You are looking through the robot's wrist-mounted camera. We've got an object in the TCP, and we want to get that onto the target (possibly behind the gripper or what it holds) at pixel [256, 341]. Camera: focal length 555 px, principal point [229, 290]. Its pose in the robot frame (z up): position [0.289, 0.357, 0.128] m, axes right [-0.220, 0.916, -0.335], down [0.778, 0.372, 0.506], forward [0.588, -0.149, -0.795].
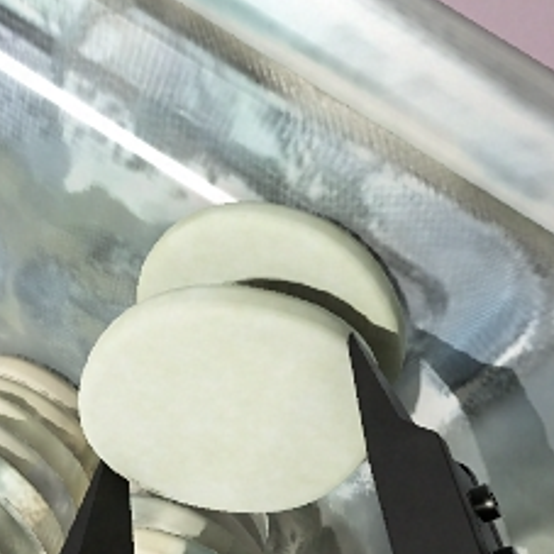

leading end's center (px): [230, 399]
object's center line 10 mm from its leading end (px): [228, 428]
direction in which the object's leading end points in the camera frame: [0.06, -0.55, 0.83]
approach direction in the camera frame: [0.33, -0.51, 0.79]
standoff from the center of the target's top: 14.8 mm
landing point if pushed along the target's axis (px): [248, 364]
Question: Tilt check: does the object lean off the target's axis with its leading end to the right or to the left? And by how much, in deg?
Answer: left, 15 degrees
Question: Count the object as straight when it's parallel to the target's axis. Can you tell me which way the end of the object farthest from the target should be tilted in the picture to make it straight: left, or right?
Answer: Left
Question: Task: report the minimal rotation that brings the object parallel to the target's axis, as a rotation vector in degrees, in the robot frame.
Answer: [16, 3, 0]
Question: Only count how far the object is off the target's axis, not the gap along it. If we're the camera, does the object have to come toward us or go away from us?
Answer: toward us
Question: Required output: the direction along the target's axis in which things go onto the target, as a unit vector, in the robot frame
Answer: [0.00, 0.00, -1.00]
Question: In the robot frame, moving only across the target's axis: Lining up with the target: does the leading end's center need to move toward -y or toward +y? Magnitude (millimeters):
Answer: 0.0 mm
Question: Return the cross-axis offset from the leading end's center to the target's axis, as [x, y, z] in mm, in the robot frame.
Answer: [-8.8, 0.0, 0.0]
